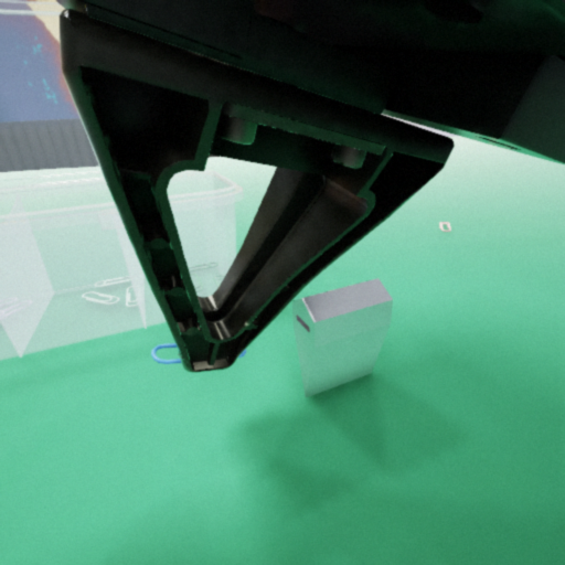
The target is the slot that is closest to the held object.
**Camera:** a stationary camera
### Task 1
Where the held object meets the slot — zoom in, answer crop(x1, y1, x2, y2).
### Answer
crop(140, 230, 370, 460)
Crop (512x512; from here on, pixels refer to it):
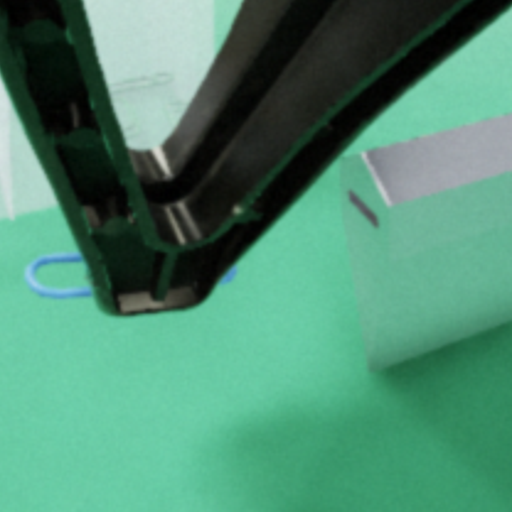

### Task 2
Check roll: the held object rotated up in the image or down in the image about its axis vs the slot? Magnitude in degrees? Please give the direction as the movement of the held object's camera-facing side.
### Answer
12 deg down

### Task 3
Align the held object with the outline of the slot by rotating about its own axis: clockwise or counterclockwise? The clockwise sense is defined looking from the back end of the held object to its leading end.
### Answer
counterclockwise

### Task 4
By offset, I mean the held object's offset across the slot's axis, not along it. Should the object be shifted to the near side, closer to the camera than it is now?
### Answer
Yes

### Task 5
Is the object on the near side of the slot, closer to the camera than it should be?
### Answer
No

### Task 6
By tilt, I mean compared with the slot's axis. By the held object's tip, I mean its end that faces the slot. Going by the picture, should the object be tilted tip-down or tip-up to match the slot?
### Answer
tip-up

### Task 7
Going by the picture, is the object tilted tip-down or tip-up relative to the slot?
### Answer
tip-down

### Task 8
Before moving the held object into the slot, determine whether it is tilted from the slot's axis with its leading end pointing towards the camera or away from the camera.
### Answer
away
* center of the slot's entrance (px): (362, 207)
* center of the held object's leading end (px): (236, 261)
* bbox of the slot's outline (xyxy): [348, 188, 378, 228]
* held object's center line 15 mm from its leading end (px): (131, 267)
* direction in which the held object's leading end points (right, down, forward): [0.85, 0.05, 0.52]
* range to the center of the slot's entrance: 11.0 cm

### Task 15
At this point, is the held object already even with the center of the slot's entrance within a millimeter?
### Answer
no
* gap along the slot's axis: 19.5 mm
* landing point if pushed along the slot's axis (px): (359, 225)
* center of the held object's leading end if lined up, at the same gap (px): (236, 244)
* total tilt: 19 deg
